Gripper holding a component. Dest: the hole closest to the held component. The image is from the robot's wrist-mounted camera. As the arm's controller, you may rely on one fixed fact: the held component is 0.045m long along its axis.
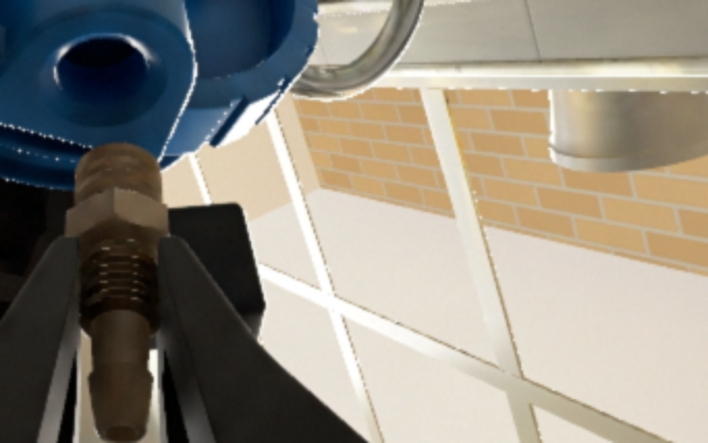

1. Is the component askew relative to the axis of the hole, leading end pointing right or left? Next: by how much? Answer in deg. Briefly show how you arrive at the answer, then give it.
Leading end at [118, 171]
30 mm back along its center line: [120, 332]
If it were straight, that would be at [135, 344]
The difference has a component of 14.3 px left
At about 7.61 px/mm, that's 14.3 / 7.61 = 1.9 mm
Its tail end leans asin(1.9 / 30) = 4° that way, so its leading end points right
Answer: 4 degrees right

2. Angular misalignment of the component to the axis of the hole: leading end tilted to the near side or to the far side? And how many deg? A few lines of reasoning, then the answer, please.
If it were straight, the component would be seen about 50° from end-on
It's seen about 44° from end-on
Its tail end leans 50 - 44 = 6° to the near side, so its leading end points to the far side
Answer: 6 degrees to the far side

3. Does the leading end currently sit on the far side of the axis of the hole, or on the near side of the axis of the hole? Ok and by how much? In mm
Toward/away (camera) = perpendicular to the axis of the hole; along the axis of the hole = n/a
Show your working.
Leading end at [118, 171], hole at [102, 82]
Gap along the axis ≈ 6.3 mm
Pushed straight in, it lands at [115, 141]
Its miss has a component of 60.3 px to the far side
Scale that way ≈ 4.53 px/mm
Offset = 60.3 / 4.53 = 13.3 mm
Answer: 13.3 mm to the far side
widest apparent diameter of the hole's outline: 116 px
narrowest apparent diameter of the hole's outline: 84 px
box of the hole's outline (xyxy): [44, 37, 160, 122]
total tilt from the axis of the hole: 7 degrees
